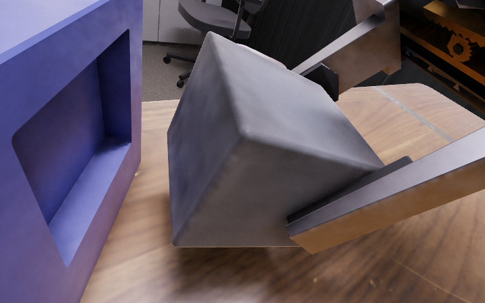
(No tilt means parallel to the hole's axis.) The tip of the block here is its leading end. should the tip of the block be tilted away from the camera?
yes
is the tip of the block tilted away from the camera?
no
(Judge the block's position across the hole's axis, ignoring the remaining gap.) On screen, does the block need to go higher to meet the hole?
No
